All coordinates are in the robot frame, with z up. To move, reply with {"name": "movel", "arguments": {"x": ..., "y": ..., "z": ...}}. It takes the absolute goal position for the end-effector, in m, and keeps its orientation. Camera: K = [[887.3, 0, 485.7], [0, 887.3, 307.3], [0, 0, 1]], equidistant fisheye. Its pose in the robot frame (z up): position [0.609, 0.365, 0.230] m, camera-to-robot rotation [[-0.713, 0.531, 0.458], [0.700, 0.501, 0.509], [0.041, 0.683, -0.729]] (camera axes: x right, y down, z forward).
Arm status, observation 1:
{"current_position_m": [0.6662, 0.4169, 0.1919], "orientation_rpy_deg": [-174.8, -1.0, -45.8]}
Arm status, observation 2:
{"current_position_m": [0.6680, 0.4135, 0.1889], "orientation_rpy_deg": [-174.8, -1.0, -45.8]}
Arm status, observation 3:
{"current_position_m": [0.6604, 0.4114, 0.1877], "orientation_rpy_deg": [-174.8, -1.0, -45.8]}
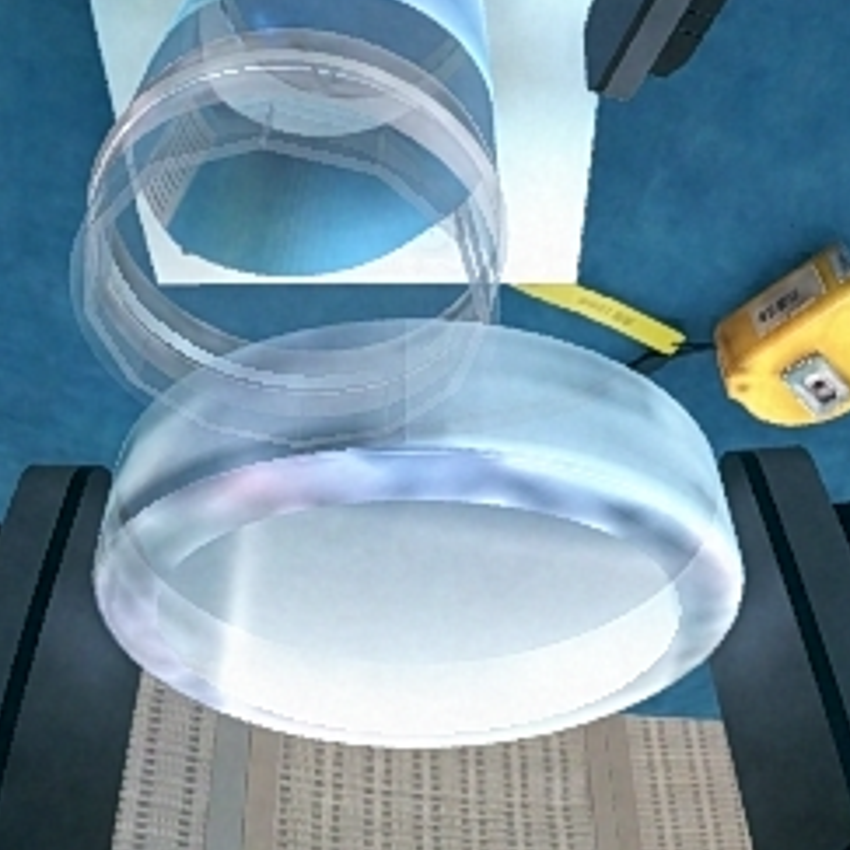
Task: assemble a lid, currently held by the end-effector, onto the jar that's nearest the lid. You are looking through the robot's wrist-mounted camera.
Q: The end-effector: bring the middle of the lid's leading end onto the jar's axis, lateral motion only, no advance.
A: {"name": "movel", "arguments": {"x": 0.6733, "y": 0.4011, "z": 0.1877}}
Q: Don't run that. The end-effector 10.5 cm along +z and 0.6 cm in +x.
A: {"name": "movel", "arguments": {"x": 0.6664, "y": 0.4114, "z": 0.2927}}
